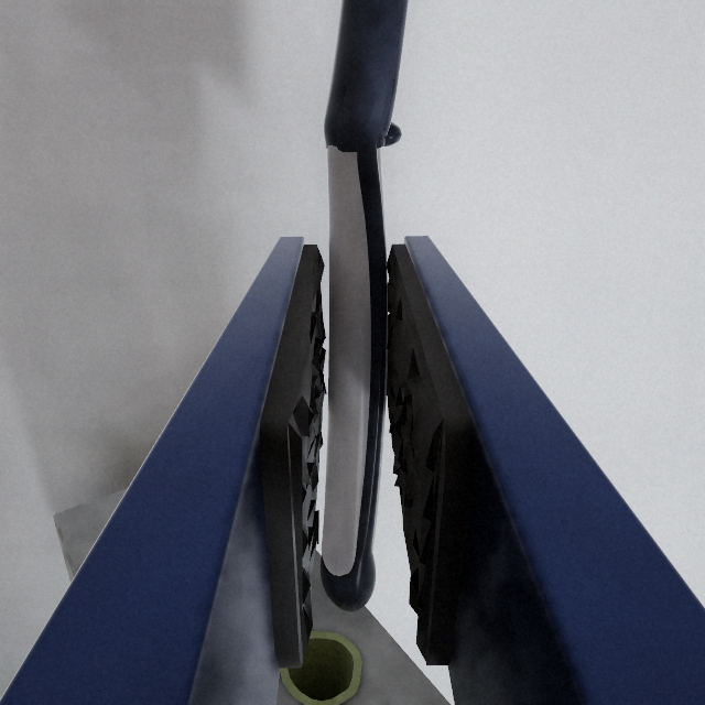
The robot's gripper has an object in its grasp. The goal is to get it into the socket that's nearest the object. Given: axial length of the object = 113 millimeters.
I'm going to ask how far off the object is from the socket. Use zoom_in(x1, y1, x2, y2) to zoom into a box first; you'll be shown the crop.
zoom_in(200, 365, 540, 705)
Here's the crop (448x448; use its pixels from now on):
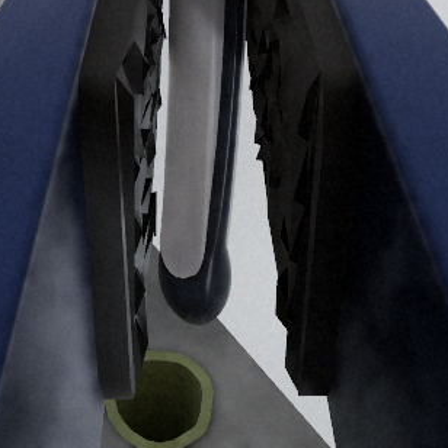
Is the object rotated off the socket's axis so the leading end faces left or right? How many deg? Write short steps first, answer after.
Leading end at [194, 302]
30 mm back along its center line: [197, 132]
If it were straight, that would be at [196, 130]
The difference has a component of 1.3 px right
At about 7.94 px/mm, that's 1.3 / 7.94 = 0.2 mm
Its rear end leans asin(0.2 / 30) = 0° that way
Answer: 0°
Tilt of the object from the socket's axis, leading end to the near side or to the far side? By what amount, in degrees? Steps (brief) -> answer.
If it were straight, the object would be seen about 42° from end-on
It's seen about 41° from end-on
Its rear end leans 42 - 41 = 1° to the near side, so its leading end points to the far side
Answer: Far side, 1°
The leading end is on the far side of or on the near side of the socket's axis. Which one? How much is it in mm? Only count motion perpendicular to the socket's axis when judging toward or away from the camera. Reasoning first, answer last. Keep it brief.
Leading end at [194, 302], socket at [158, 397]
Gap along the axis ≈ 9.7 mm
Pushed straight in, it lands at [193, 350]
Its miss has a component of 47.2 px to the far side
Scale that way ≈ 6.17 px/mm
Offset = 47.2 / 6.17 = 7.6 mm
Answer: Far side, 7.6 mm
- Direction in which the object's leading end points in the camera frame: [-0.02, 0.90, 0.44]
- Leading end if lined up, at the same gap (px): [158, 349]
